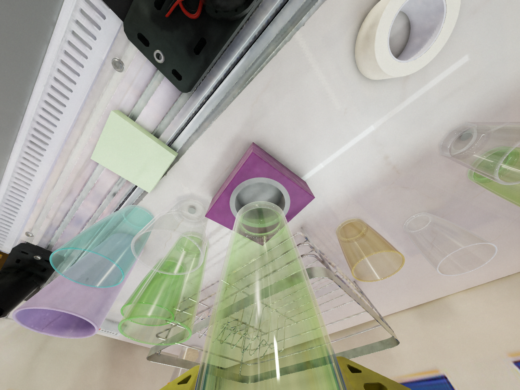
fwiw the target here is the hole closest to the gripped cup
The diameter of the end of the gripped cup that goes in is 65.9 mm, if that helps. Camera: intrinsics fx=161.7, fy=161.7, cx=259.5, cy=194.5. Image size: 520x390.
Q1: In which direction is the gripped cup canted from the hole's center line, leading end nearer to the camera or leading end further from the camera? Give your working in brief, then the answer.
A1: Leading end at (260, 219)
50 mm back along its center line: (262, 256)
If it were straight, that would be at (261, 253)
The difference has a component of 3.1 px further from the camera
At about 0.68 px/mm, that's 3.1 / 0.68 = 4.6 mm
Its back end leans asin(4.6 / 50) = 5° that way, so its leading end points nearer to the camera
=> nearer
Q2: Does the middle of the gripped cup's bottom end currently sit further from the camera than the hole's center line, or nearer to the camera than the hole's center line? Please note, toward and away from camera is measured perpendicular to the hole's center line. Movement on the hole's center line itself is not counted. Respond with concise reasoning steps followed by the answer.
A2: Leading end at (260, 219), hole at (260, 204)
Gap along the axis ≈ 23.1 mm
Pushed straight in, it lands at (259, 208)
Its miss has a component of 3.7 px further from the camera
Scale that way ≈ 0.61 px/mm
Offset = 3.7 / 0.61 = 6.1 mm
=> further
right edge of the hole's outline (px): (285, 203)
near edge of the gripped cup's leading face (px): (259, 200)
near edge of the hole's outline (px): (259, 182)
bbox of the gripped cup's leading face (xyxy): [235, 200, 284, 235]
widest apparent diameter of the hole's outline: 50 px
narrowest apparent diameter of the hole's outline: 41 px
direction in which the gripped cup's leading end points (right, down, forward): [-0.04, -0.60, 0.80]
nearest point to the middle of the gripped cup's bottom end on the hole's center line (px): (260, 215)
